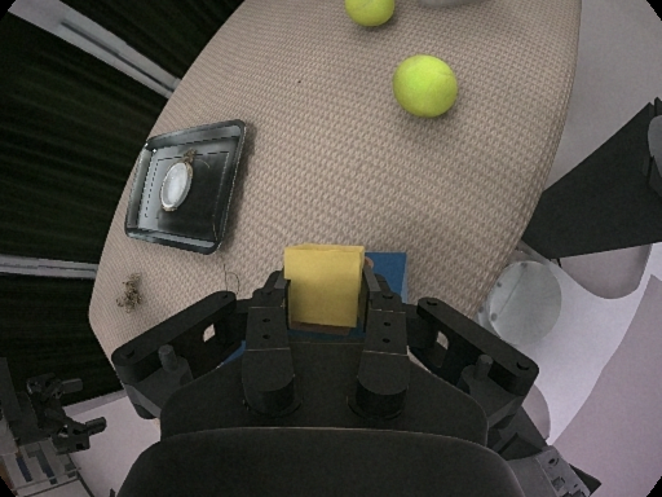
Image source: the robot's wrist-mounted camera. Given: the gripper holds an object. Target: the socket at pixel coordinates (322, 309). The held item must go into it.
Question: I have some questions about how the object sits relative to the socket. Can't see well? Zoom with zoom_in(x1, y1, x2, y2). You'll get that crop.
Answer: zoom_in(250, 210, 470, 430)
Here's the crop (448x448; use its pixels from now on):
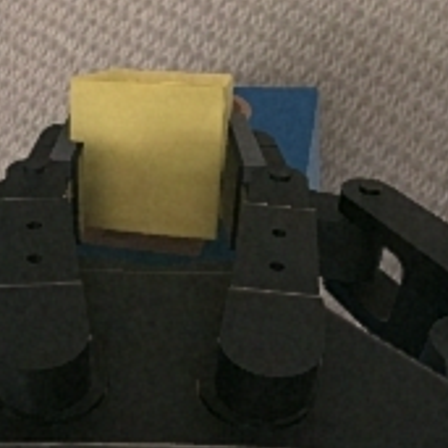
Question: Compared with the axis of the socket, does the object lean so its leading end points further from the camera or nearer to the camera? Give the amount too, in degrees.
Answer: 18° nearer
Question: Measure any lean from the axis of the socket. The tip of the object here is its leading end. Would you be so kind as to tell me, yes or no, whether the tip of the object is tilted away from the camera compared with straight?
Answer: No
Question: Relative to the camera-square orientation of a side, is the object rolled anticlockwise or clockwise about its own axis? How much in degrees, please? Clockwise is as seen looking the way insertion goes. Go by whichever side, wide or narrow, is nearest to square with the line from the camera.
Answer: 10° clockwise
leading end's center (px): [154, 211]
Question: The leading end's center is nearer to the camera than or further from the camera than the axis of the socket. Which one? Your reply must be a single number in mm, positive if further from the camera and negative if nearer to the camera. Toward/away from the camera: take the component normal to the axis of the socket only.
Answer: -21.7
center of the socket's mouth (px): [148, 202]
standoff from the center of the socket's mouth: 12.0 mm
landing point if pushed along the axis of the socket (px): [160, 245]
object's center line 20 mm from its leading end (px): [157, 137]
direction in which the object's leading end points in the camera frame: [-0.04, 1.00, 0.08]
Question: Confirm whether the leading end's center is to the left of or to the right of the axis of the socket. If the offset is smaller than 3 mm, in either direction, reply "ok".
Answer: ok
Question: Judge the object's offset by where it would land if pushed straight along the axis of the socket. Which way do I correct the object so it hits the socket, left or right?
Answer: left
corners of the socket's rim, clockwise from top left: [115, 166], [219, 173], [189, 246], [70, 232]
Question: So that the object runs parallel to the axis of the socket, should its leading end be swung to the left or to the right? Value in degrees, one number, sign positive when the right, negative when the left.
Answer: 11
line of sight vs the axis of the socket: 55°
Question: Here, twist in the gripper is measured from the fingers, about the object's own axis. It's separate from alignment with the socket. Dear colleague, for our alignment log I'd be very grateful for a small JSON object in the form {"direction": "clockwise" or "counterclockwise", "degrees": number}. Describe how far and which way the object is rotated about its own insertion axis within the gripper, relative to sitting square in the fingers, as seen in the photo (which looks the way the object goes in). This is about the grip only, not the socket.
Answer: {"direction": "clockwise", "degrees": 10}
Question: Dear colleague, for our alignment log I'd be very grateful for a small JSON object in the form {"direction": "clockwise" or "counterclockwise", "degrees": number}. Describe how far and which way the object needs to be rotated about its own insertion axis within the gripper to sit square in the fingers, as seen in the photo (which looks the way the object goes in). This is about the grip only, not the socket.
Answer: {"direction": "counterclockwise", "degrees": 10}
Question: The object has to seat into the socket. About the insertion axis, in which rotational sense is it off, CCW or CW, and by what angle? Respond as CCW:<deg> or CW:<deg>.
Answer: CCW:9
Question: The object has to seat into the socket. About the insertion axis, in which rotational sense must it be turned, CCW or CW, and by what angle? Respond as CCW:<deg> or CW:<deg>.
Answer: CW:9
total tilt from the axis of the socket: 21°
